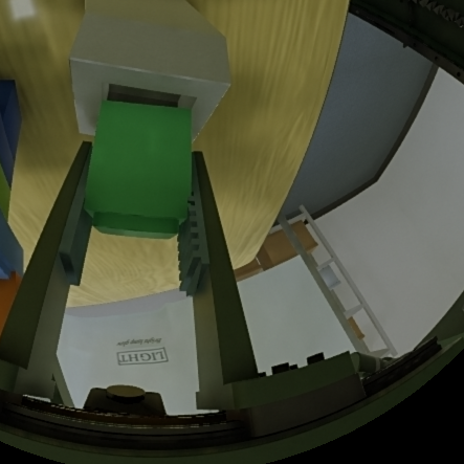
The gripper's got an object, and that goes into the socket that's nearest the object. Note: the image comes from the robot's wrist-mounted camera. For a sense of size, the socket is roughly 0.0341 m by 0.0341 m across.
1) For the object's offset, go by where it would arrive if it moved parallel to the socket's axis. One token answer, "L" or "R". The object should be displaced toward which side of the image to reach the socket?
L
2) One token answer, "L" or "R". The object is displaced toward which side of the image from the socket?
R
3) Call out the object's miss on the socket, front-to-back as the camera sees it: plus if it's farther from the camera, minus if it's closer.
+3.1 mm
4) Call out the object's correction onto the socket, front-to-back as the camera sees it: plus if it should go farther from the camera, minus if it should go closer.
-3.1 mm
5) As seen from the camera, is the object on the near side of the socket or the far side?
far
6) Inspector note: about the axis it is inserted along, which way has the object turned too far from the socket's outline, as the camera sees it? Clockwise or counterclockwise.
counterclockwise
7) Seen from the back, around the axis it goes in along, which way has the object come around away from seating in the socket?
Counterclockwise
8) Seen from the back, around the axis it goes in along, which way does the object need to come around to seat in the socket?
Clockwise
